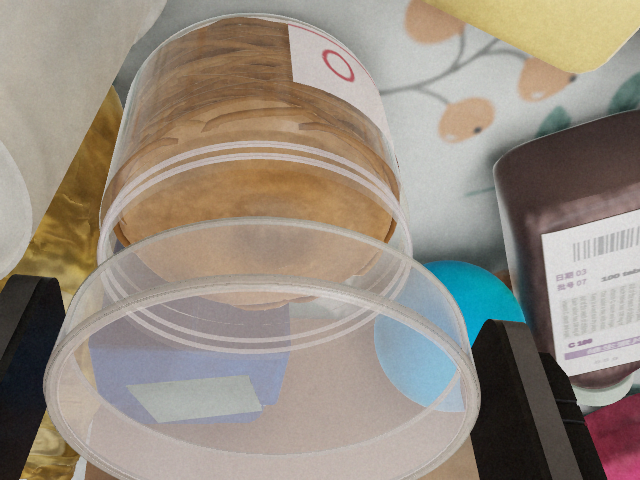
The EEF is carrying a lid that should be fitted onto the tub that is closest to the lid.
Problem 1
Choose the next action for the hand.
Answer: Swing the lid's tail end 4° right and 5° away from the camera, pivoting on its leading end. Shift the lid 1.8 mm left and 9.1 mm away from the camera. Then guide it straight on.
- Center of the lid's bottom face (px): (269, 362)
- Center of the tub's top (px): (259, 274)
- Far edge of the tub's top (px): (262, 354)
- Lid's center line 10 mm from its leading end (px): (267, 404)
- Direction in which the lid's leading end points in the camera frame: [-0.01, -0.69, 0.73]
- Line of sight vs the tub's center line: 52°

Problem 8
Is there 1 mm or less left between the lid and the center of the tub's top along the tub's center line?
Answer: No
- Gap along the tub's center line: 31.2 mm
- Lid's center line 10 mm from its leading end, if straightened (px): (271, 406)
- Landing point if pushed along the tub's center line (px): (266, 251)
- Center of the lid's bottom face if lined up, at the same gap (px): (262, 383)
